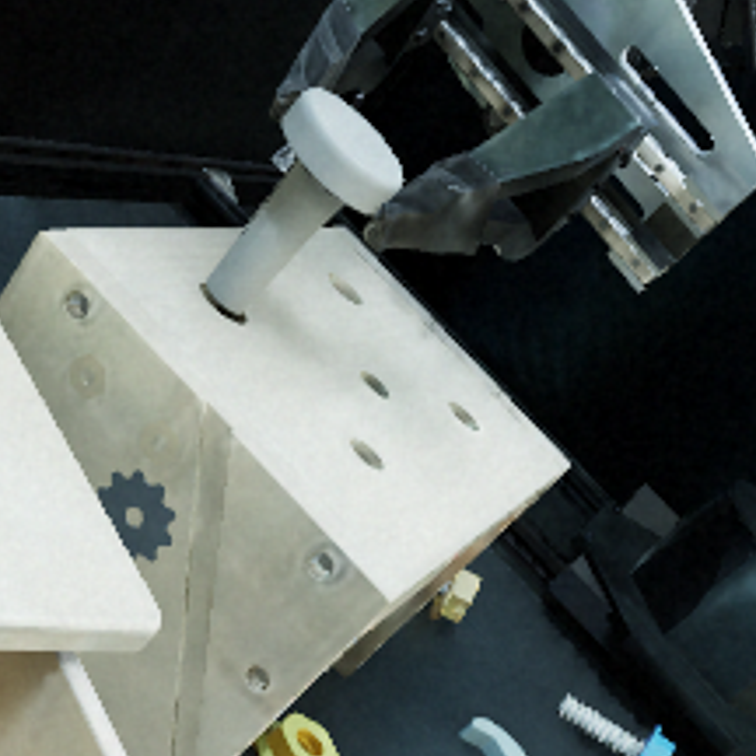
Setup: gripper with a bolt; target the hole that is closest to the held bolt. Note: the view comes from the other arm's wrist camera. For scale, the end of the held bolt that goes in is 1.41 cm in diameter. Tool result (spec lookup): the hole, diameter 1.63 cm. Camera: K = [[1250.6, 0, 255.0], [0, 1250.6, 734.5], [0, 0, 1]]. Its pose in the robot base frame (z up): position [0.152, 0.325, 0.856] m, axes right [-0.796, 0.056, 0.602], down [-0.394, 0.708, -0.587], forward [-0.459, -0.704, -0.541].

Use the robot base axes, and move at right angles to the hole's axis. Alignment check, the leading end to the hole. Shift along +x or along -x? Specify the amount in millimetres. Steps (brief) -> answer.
Move right ≈ 0.9 mm, along [-0.95, 0.30, 0.00]
Move farther from the camera ≈ 2.1 mm, along [-0.30, -0.95, 0.00]
x: 0.9 × -0.95 + 2.1 × -0.3 = -1.5 mm
Answer: -x, 1.5 mm

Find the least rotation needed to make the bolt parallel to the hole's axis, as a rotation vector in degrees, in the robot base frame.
[5, 1, 0]

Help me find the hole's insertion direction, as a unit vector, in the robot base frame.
[0.00, 0.00, -1.00]

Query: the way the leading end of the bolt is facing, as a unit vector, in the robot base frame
[0.01, -0.08, -1.00]

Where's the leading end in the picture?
[225, 295]

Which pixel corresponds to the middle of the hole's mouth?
[223, 303]

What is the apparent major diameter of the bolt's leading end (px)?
50 px

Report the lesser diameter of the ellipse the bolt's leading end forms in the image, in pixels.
20 px

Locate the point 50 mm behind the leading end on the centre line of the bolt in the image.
[342, 153]

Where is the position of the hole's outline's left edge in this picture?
[201, 283]

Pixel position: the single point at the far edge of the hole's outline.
[229, 295]

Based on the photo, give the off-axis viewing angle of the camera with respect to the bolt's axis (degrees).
67 degrees

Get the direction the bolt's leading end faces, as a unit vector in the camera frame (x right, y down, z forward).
[-0.61, 0.52, 0.59]

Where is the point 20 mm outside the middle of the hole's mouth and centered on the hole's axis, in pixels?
[267, 246]

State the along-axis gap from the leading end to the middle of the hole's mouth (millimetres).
2.6 mm

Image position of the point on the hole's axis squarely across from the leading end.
[229, 296]

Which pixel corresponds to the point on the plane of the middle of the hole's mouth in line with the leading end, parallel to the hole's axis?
[219, 303]
